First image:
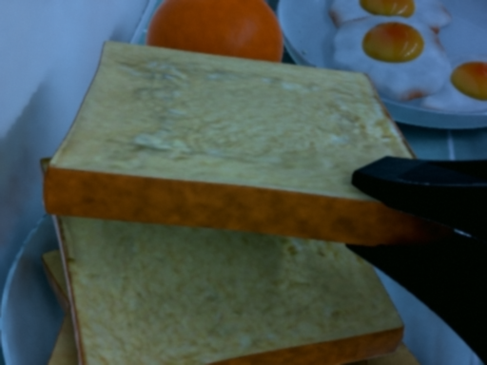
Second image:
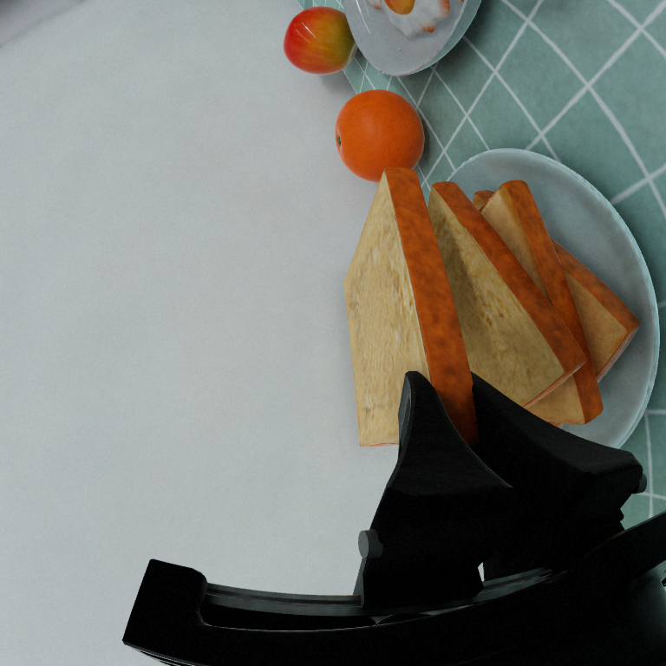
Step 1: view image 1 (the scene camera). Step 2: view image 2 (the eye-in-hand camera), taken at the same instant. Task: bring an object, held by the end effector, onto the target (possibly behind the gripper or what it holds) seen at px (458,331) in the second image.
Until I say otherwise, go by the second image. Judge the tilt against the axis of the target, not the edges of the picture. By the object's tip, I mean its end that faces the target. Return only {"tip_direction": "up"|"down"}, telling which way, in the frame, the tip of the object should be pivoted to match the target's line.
{"tip_direction": "up"}
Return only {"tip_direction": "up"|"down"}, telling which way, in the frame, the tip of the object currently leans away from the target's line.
{"tip_direction": "down"}
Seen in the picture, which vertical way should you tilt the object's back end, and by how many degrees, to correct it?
Down, 14°
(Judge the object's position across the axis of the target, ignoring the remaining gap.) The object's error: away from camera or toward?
Toward the camera.
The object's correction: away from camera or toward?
Away from the camera.
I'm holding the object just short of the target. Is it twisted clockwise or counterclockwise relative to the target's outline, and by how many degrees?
Clockwise, 15 degrees.
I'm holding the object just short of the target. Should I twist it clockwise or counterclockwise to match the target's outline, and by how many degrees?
Counterclockwise, 15 degrees.
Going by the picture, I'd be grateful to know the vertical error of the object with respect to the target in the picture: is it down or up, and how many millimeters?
Up, 10 mm
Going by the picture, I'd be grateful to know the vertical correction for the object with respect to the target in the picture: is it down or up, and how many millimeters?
Down, 10 mm
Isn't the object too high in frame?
Yes
